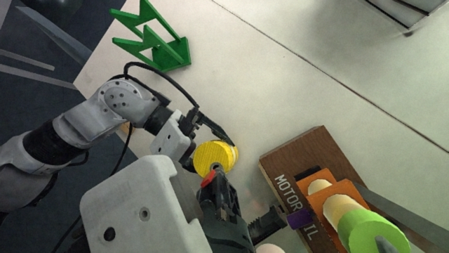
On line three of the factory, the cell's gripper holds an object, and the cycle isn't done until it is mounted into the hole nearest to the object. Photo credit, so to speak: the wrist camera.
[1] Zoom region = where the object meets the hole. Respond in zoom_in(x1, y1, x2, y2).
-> zoom_in(160, 120, 260, 220)
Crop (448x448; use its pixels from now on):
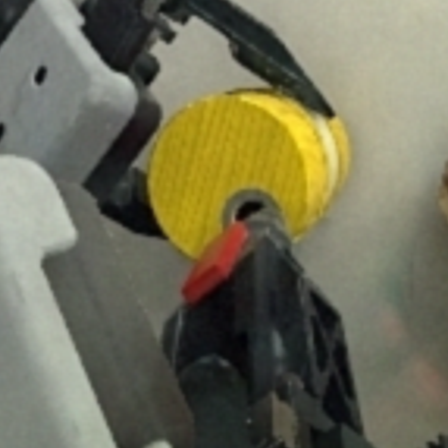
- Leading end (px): (271, 220)
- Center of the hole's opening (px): (252, 221)
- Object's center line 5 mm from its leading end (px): (269, 226)
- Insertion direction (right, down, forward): [0.25, 0.06, 0.97]
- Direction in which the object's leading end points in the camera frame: [0.12, -0.12, 0.99]
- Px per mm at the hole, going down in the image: 3.0
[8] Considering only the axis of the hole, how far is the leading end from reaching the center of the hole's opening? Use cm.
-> Hard to tell at this size: roughly 0.00 to 1.30 cm. A closer look would help.
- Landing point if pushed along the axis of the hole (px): (274, 218)
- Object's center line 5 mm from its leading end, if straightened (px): (267, 223)
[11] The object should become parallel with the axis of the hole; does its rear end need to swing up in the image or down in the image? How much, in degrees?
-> Unclear from this view: somewhere between 29 deg up and 17 deg down. A closer look or another angle would help.
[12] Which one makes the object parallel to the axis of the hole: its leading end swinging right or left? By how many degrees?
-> Unclear from this view: probably between 24 deg left and 26 deg right. A closer look or another angle would help.
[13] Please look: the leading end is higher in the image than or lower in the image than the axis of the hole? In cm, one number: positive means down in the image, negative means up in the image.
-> -0.13
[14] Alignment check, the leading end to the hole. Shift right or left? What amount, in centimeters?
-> 0.78 cm left
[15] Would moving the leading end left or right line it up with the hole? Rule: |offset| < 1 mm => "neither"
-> Left
